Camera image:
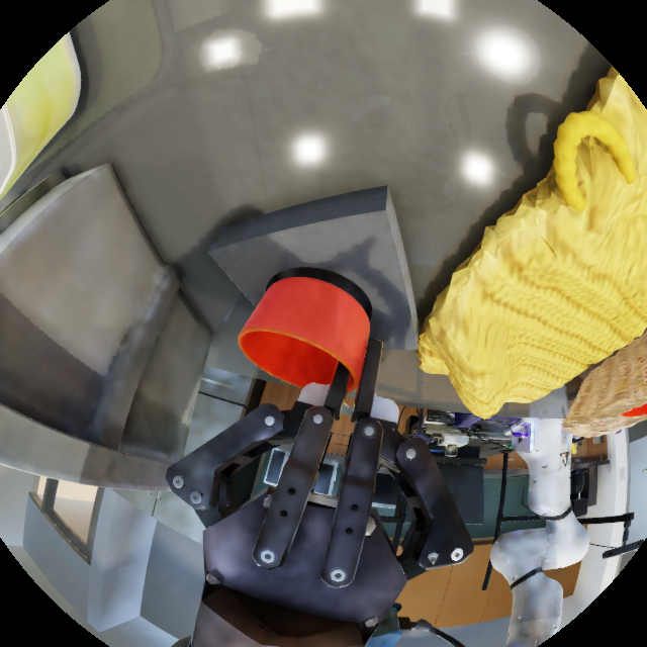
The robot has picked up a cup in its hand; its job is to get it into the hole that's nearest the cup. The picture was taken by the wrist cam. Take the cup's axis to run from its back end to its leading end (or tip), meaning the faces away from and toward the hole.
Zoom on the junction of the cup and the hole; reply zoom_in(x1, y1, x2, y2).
zoom_in(240, 250, 440, 450)
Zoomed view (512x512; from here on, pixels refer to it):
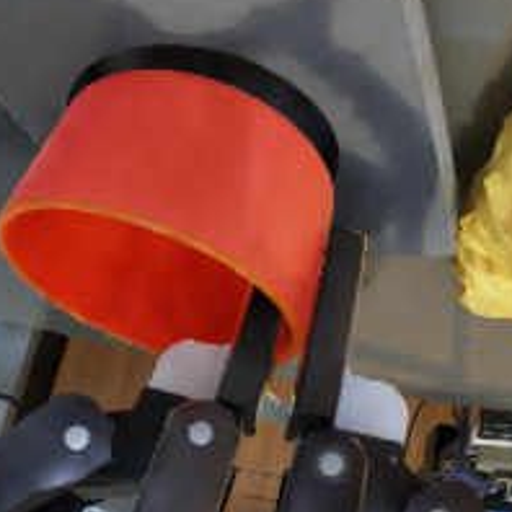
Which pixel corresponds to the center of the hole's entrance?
[198, 145]
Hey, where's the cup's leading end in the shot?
[198, 164]
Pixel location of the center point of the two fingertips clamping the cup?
[312, 249]
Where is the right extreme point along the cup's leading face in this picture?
[328, 214]
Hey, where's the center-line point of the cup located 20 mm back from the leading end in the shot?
[165, 243]
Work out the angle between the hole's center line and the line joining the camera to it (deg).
56°
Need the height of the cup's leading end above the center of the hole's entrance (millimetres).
10 mm
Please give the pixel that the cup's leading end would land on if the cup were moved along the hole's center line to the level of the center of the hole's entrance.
[209, 127]
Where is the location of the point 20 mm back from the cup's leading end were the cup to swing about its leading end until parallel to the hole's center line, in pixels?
[175, 247]
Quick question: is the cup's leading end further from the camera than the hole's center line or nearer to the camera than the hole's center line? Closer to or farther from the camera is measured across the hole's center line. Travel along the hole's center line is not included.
Nearer
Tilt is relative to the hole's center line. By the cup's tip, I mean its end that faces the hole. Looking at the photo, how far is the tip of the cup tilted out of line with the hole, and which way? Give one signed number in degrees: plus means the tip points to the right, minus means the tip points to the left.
6°
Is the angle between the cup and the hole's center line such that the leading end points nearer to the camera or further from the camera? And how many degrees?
0°
